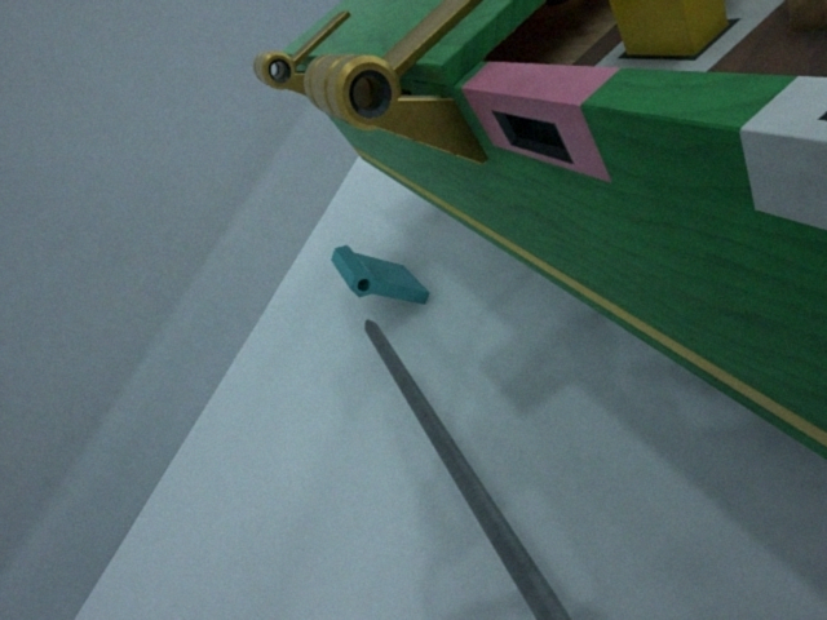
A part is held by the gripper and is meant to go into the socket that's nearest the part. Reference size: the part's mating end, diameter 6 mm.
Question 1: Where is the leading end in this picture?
x=367, y=321

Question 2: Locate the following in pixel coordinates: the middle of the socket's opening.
x=363, y=285

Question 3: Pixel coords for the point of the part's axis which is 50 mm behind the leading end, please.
x=404, y=380

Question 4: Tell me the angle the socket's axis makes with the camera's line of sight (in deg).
30°

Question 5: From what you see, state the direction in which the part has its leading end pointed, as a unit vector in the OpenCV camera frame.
[-0.34, -0.39, 0.85]

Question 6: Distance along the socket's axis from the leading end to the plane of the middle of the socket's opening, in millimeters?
34 mm

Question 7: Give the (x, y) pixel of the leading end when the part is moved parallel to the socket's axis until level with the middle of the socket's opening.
x=347, y=290

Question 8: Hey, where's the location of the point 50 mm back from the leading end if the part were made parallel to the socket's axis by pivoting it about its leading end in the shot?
x=409, y=387

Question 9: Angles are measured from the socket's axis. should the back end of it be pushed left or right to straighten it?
right

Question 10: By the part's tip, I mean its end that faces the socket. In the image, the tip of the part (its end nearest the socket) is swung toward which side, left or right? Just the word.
right

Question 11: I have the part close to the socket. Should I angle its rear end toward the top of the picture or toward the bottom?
Bottom

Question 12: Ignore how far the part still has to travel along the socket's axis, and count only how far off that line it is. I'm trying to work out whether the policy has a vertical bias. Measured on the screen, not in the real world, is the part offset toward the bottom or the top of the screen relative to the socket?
Bottom
